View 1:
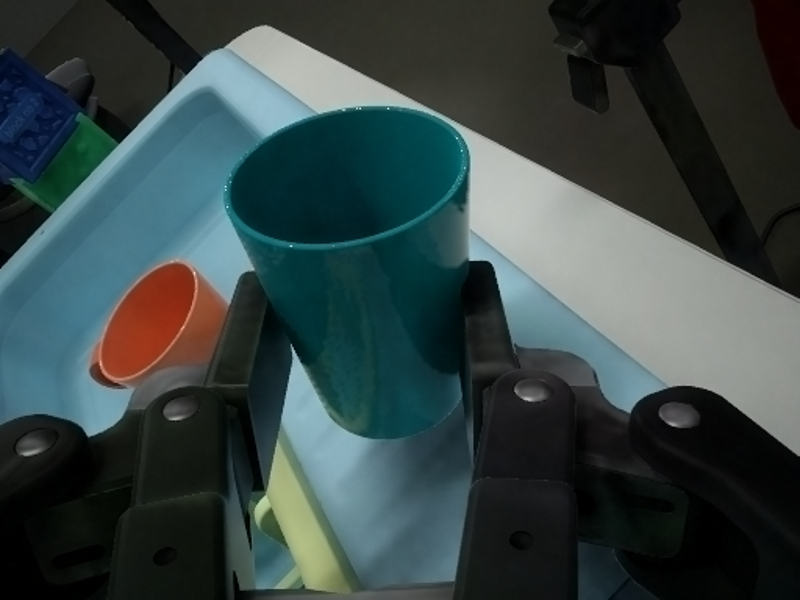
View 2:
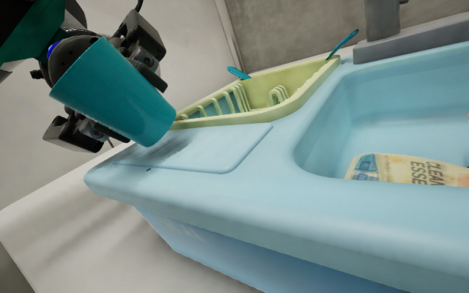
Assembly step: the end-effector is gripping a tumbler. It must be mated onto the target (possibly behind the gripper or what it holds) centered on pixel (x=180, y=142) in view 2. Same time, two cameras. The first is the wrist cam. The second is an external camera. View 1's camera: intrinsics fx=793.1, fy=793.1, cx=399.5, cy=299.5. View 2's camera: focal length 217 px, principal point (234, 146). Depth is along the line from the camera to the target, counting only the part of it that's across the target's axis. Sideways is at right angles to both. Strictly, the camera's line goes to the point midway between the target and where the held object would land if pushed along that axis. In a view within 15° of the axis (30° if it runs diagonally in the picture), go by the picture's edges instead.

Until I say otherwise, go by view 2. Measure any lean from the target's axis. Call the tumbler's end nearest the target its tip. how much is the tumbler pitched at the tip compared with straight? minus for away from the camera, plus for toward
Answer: -8.2°
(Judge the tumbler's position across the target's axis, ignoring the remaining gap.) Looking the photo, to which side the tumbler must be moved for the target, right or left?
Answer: Right
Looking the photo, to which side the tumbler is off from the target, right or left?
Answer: Left
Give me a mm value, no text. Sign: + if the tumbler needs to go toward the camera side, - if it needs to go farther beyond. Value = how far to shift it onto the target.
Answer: -1.3
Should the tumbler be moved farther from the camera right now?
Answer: Yes
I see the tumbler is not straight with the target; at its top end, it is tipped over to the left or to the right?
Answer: It is tipped to the left.
